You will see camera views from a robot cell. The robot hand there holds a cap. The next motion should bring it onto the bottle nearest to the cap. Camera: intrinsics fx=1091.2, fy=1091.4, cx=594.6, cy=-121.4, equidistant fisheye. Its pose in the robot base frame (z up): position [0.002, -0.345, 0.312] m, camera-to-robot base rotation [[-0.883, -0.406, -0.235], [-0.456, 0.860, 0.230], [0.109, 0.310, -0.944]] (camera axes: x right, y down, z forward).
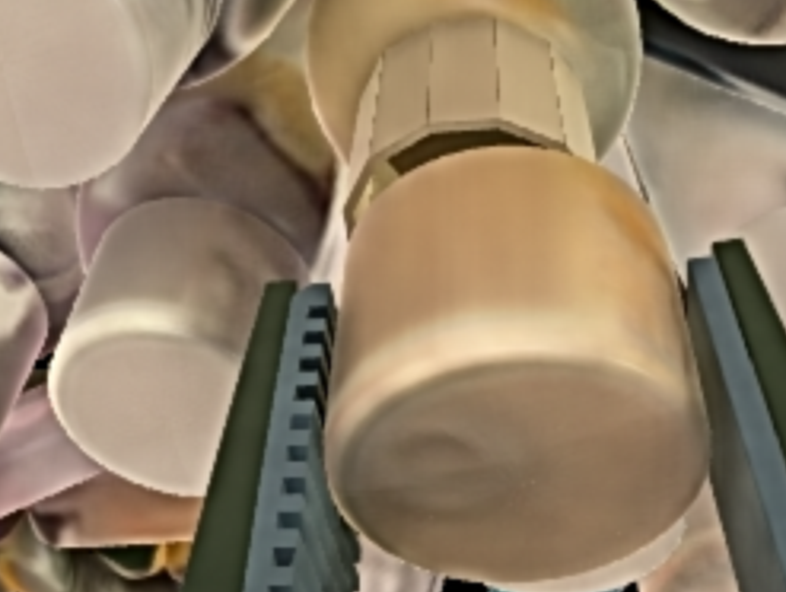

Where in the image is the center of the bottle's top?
[475, 230]
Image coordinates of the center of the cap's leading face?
[508, 279]
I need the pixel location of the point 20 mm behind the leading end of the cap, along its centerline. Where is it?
[517, 396]
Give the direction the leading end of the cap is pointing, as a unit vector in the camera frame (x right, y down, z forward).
[-0.11, -0.32, 0.94]
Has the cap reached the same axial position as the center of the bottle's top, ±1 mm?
No
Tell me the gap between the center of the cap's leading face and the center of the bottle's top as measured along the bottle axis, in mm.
9.4
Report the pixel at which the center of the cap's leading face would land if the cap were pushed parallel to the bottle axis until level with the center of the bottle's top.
[505, 234]
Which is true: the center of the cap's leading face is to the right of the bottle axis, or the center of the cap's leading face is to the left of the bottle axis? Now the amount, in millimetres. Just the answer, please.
3.8 mm right
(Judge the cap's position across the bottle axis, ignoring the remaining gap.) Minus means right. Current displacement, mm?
-3.8 mm
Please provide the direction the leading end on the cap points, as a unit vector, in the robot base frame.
[0.00, -0.01, -1.00]
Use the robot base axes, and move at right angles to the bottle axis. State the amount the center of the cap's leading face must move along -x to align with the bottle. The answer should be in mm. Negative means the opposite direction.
-3.7
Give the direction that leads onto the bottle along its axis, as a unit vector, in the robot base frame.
[0.00, 0.00, -1.00]
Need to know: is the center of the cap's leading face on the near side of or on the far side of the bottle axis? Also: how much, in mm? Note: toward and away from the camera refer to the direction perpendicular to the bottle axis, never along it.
0.7 mm to the far side
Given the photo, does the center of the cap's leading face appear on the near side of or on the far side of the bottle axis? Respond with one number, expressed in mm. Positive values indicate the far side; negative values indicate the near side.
0.7
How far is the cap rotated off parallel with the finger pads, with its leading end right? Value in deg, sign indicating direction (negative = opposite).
0
